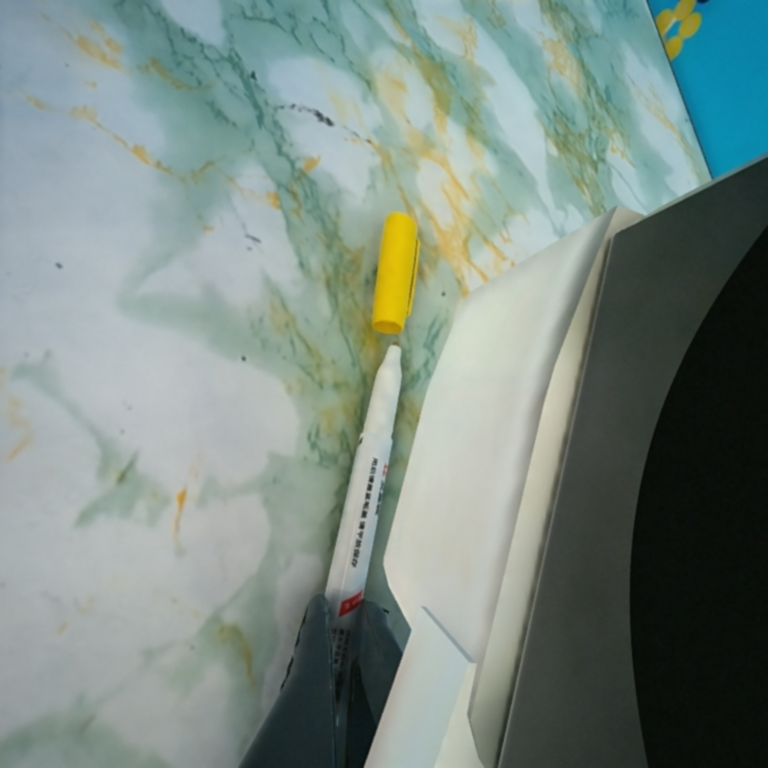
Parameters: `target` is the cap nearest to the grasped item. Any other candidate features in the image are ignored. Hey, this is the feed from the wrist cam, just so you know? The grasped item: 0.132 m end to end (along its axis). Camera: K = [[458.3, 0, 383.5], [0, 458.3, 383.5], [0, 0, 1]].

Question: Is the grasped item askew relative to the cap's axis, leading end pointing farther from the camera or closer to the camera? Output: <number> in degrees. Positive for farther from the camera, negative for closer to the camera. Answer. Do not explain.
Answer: 0
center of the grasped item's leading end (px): (396, 341)
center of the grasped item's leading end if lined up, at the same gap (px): (385, 340)
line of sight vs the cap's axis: 65°
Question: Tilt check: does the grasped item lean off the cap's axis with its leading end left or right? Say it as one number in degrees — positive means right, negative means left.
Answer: 4
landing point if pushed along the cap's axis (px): (397, 328)
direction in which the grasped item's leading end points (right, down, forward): [0.19, -0.93, 0.32]
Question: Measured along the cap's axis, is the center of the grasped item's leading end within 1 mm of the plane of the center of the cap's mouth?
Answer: no
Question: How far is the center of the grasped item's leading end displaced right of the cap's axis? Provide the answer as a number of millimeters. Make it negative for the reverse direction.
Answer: 3.5
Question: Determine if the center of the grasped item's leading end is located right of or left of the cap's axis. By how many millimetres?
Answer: 3.5 mm right
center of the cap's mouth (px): (387, 327)
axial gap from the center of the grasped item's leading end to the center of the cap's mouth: 4.6 mm
